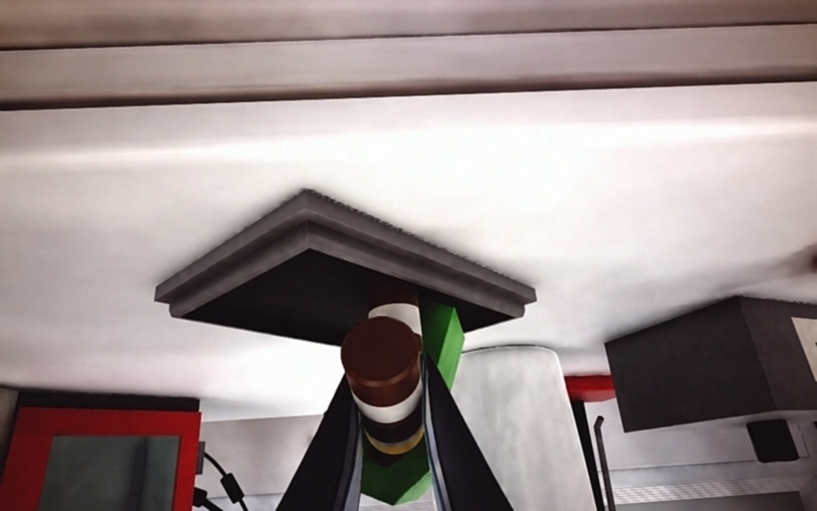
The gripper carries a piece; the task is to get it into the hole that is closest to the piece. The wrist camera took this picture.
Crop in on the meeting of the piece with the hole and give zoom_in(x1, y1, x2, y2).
zoom_in(270, 290, 490, 510)
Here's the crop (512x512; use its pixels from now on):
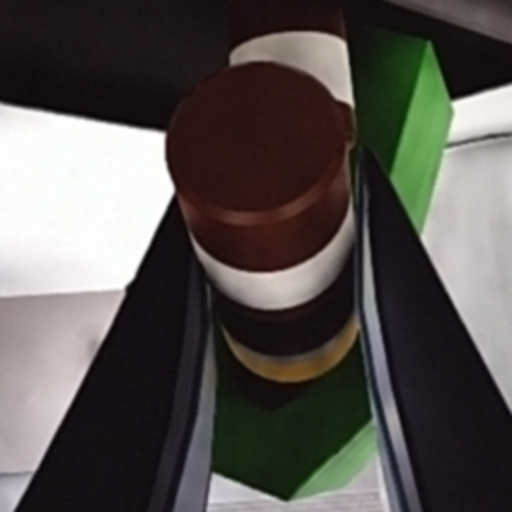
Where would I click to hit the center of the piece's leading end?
[291, 312]
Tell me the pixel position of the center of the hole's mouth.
[258, 334]
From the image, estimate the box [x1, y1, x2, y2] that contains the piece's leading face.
[222, 245, 361, 383]
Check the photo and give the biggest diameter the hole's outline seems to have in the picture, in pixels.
148
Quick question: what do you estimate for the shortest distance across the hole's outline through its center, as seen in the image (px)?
135
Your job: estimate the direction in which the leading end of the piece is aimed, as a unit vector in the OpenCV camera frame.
[0.06, 0.62, 0.78]
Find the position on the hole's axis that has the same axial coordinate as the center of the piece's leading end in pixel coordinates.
[212, 319]
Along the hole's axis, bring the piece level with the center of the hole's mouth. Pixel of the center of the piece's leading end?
[327, 328]
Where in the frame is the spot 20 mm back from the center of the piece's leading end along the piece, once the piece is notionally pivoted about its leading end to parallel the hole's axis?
[250, 293]
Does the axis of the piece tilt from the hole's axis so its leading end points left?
yes
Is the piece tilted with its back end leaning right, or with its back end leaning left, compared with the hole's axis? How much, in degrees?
7° right
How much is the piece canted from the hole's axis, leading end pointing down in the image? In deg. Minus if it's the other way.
15
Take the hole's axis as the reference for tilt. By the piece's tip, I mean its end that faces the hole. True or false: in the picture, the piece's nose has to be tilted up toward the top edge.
True
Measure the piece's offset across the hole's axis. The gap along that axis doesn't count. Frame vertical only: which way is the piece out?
Toward the top
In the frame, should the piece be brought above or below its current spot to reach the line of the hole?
Below
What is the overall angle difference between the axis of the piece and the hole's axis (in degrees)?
17
